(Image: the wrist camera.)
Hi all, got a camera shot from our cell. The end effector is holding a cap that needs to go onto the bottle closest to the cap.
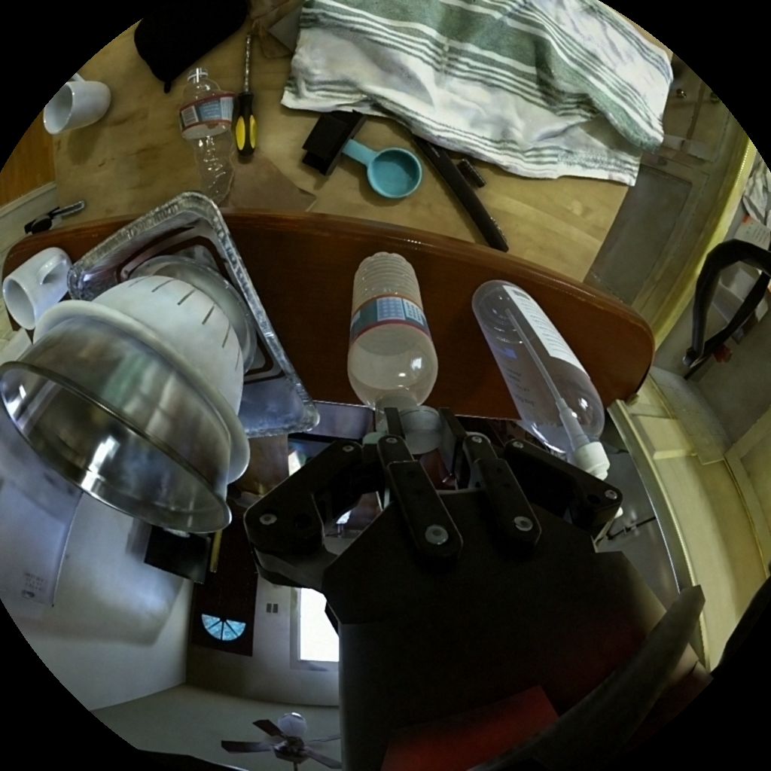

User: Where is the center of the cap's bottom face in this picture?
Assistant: (416, 420)
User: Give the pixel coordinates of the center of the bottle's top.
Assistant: (397, 427)
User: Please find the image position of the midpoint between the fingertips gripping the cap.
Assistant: (416, 421)
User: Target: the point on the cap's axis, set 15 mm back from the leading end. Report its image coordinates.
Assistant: (419, 442)
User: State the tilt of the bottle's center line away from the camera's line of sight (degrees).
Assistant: 54°
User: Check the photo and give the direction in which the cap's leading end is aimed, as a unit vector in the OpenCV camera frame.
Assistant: [-0.06, -0.71, 0.70]
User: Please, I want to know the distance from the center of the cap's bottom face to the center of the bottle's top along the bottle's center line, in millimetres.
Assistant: 1.8 mm
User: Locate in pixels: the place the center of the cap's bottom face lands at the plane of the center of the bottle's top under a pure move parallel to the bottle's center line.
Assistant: (416, 417)
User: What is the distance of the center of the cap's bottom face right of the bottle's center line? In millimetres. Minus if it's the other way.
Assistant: 11.1
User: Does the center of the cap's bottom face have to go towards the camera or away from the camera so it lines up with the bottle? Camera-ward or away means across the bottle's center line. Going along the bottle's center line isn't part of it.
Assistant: Away
